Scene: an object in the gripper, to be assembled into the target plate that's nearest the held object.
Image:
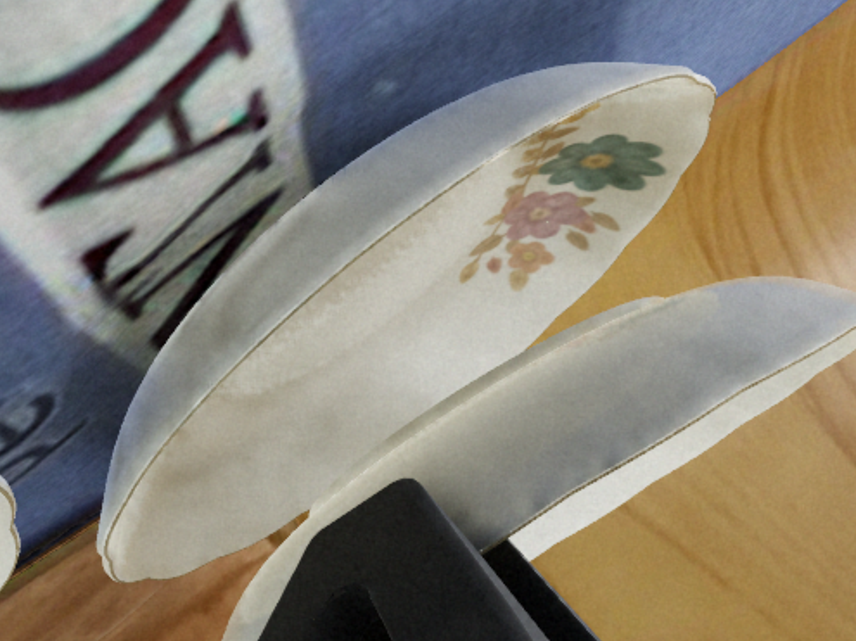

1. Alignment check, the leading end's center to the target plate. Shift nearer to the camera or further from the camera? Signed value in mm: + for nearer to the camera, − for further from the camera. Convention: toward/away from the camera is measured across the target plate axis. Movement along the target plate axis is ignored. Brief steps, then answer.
Leading end at x=492, y=412, target plate at x=433, y=341
Gap along the axis ≈ 14.0 mm
Pushed straight in, it lands at x=435, y=341
Its miss has a component of 0.9 px further from the camera
Scale that way ≈ 1.44 px/mm
Offset = 0.9 / 1.44 = 0.6 mm
Answer: 0.6
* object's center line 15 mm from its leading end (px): x=544, y=499
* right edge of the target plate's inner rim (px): x=704, y=120
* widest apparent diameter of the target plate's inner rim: 739 px
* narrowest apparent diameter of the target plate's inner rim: 172 px
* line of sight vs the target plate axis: 77°
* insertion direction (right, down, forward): [-0.62, -0.73, 0.27]
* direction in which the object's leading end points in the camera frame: [-0.51, -0.81, 0.29]
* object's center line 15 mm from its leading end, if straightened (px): x=556, y=490
